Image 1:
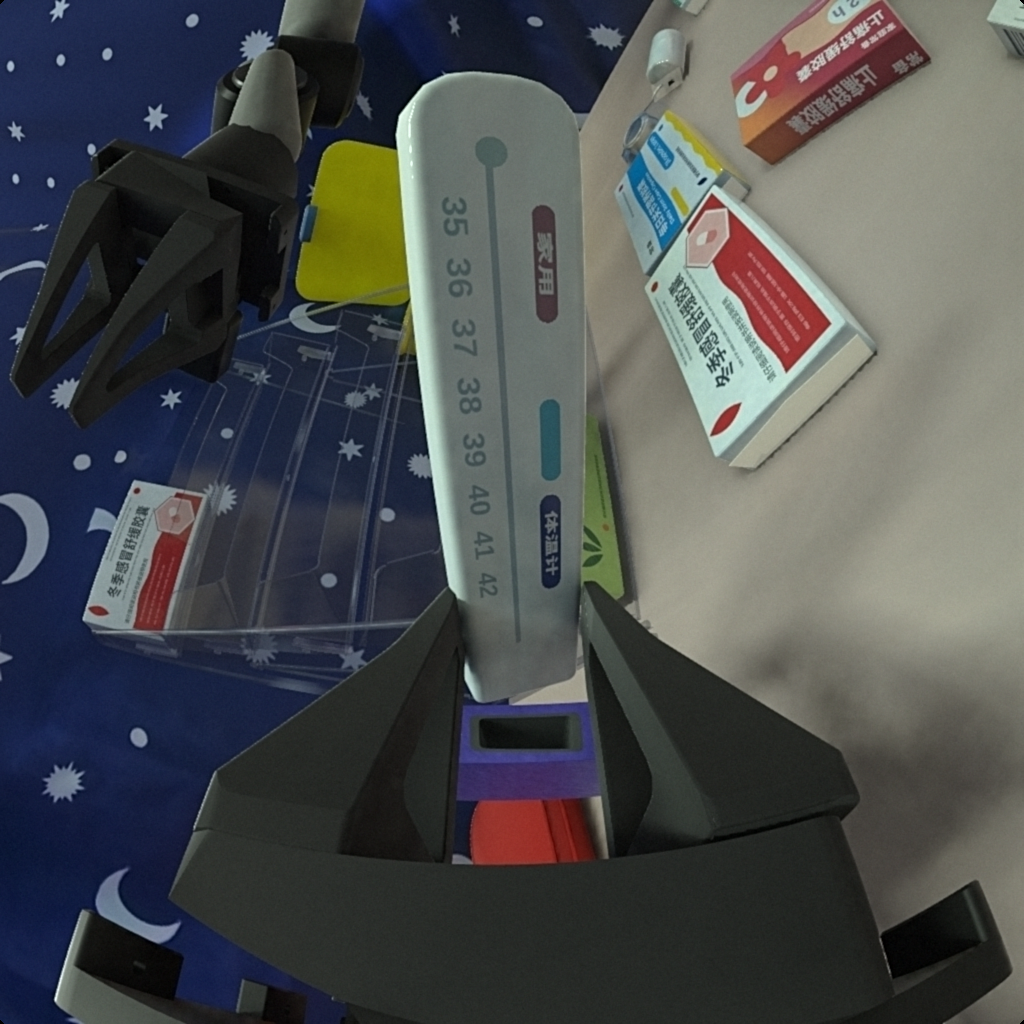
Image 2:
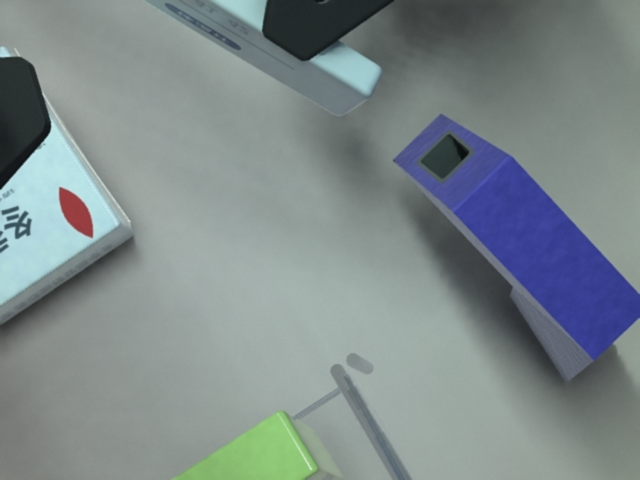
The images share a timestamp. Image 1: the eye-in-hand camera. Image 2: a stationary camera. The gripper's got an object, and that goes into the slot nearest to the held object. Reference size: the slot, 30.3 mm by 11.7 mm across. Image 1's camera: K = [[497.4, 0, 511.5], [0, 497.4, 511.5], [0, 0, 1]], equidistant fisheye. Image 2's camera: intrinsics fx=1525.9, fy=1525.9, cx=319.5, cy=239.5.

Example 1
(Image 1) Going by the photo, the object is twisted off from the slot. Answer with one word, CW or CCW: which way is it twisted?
CCW
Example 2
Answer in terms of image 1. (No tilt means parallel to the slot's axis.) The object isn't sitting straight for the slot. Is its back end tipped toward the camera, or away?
Away
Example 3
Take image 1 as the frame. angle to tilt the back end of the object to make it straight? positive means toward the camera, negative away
+15°
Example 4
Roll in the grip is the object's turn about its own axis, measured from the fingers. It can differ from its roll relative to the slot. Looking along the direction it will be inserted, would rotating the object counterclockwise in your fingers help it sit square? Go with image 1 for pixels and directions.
No
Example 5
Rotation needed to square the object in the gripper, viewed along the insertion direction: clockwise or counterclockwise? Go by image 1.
Clockwise
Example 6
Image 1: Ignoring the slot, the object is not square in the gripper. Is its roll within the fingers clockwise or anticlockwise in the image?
Anticlockwise
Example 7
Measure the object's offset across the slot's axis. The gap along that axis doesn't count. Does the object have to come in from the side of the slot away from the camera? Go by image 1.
Yes
